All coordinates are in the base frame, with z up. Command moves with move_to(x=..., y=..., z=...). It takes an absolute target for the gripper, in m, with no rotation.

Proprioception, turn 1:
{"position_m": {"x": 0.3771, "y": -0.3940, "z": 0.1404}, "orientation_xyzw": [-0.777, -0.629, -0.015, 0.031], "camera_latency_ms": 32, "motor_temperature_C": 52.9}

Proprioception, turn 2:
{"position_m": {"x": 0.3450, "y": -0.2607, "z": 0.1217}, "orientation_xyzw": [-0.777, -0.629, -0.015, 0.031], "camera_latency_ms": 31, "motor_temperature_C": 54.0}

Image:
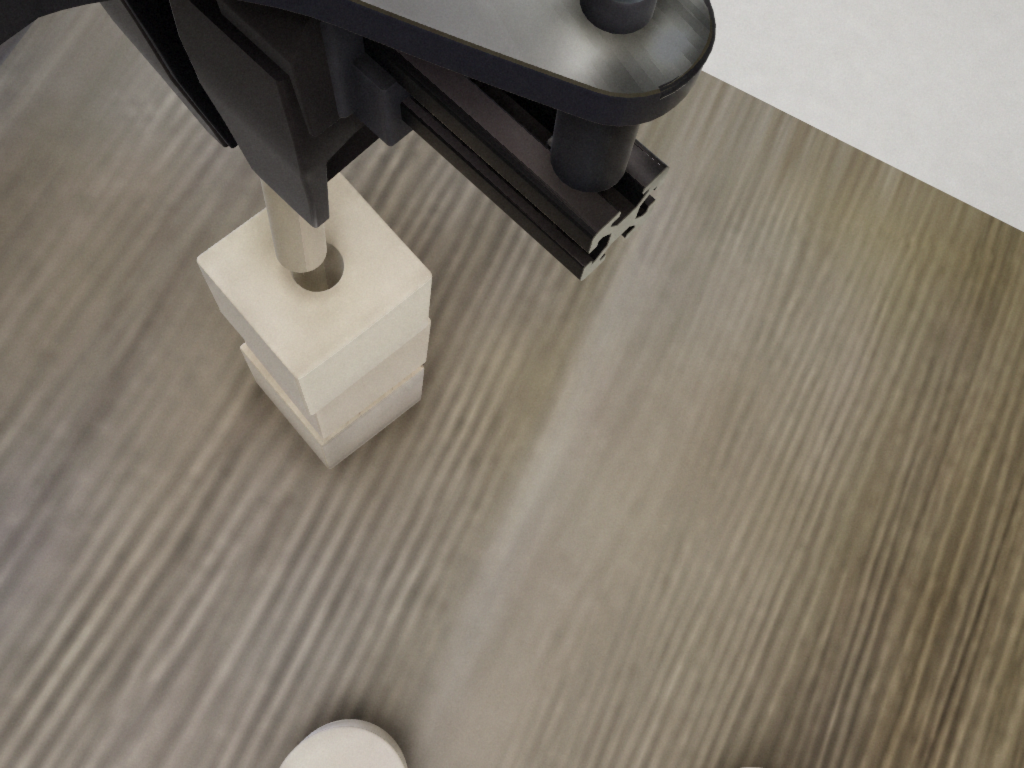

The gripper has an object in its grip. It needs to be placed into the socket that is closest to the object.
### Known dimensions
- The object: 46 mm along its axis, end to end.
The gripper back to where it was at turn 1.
move_to(x=0.3771, y=-0.3940, z=0.1404)
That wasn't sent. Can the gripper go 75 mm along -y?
move_to(x=0.3450, y=-0.3357, z=0.1217)
